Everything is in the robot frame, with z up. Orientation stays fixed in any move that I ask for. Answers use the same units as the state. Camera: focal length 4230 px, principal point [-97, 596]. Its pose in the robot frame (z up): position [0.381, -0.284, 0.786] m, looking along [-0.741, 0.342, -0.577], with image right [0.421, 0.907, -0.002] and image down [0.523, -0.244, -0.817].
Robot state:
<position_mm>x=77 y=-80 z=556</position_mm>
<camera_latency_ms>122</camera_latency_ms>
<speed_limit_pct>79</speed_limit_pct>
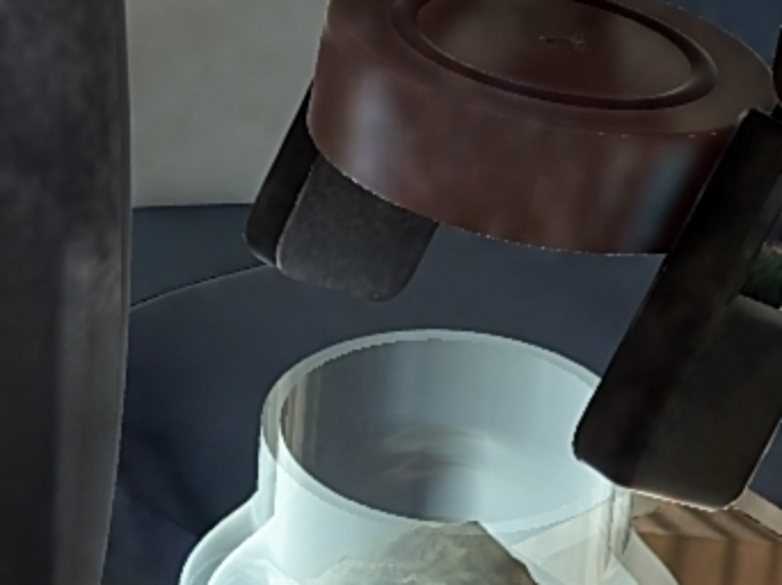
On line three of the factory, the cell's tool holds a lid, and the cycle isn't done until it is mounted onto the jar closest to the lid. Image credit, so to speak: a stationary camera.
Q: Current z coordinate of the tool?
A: 556
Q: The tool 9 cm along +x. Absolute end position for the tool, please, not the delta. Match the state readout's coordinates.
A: x=167 y=-80 z=556
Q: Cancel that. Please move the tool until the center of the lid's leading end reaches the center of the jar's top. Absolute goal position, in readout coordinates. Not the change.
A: x=76 y=-85 z=525
